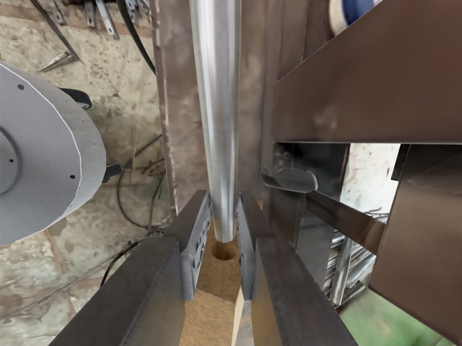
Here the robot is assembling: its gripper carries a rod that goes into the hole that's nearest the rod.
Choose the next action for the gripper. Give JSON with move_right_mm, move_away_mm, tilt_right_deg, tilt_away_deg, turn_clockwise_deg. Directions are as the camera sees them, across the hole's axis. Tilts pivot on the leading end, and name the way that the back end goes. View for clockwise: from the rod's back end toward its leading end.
{"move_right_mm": -0.1, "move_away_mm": 0.5, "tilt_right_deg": 5, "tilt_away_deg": 11, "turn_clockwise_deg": 0}
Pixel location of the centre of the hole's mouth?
[224, 249]
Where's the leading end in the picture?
[225, 236]
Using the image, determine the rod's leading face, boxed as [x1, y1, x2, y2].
[215, 228, 235, 244]
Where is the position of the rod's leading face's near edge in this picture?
[224, 244]
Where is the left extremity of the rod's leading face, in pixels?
[215, 236]
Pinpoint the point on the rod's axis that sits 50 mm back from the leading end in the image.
[221, 146]
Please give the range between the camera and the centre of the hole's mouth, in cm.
9.4 cm
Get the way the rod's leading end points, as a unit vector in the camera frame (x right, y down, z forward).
[0.02, 0.92, 0.40]
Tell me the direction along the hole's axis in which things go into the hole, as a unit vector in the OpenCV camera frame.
[-0.07, 0.97, 0.22]
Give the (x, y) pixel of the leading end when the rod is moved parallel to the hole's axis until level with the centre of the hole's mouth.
[224, 250]
